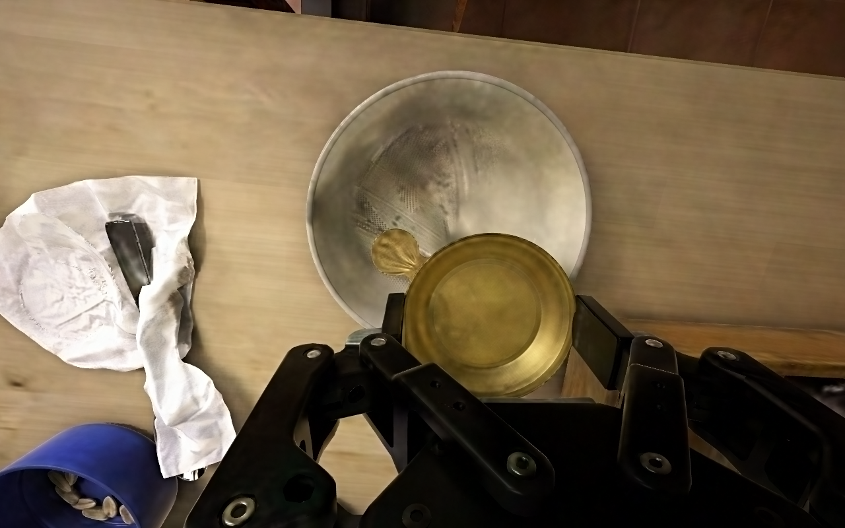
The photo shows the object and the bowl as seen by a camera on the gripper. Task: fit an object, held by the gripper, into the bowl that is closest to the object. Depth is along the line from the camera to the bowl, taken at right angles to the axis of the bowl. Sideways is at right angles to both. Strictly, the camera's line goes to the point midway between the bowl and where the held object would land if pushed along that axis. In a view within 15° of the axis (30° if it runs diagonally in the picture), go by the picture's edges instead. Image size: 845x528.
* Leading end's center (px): (484, 314)
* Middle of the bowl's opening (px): (450, 228)
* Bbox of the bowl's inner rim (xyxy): [312, 77, 586, 349]
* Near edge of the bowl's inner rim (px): (388, 92)
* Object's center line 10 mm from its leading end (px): (489, 321)
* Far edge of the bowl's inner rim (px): (501, 340)
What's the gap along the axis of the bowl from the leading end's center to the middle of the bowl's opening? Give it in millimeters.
Hard to tell from nearly end-on: probably 13 to 33 mm. A side view would help.
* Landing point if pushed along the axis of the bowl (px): (474, 292)
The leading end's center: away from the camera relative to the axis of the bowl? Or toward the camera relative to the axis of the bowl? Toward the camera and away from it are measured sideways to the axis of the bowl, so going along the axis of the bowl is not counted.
Away
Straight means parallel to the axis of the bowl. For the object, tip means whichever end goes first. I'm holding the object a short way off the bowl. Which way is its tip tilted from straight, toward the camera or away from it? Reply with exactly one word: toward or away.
away
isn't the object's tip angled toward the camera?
no
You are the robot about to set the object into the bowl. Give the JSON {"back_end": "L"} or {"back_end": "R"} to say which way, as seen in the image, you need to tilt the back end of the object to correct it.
{"back_end": "L"}
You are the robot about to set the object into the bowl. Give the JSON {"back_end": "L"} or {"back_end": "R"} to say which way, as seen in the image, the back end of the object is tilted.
{"back_end": "R"}
